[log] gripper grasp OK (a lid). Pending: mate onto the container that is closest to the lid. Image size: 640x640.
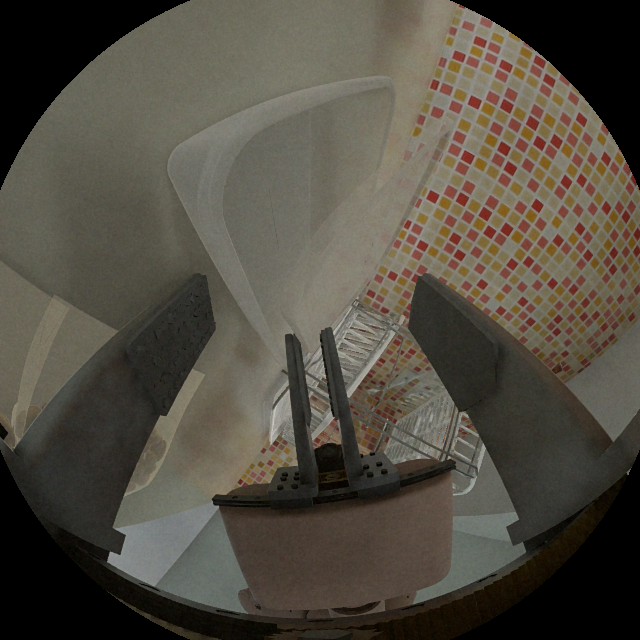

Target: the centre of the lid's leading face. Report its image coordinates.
(362, 262)

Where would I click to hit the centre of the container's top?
(330, 248)

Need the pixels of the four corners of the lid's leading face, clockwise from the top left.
(263, 286), (455, 106), (380, 259), (307, 352)

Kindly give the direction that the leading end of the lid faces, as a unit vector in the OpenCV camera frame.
[-0.79, -0.60, 0.13]

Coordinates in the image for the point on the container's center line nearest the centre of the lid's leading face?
(356, 262)

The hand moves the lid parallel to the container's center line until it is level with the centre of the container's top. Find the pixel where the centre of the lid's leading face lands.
(339, 250)

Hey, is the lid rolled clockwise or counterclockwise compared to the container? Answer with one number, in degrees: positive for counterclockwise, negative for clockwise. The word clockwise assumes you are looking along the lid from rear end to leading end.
9

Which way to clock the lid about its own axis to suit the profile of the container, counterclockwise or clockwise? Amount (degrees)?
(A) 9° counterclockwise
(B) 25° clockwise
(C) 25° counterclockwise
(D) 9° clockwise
D

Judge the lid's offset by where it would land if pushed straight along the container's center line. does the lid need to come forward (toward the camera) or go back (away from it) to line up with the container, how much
forward, 20.0 mm

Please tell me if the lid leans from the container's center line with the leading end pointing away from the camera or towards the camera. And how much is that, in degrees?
1° towards

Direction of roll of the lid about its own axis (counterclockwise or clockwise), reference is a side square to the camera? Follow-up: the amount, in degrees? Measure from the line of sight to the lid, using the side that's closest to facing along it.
27° clockwise

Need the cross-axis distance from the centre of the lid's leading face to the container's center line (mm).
20.1
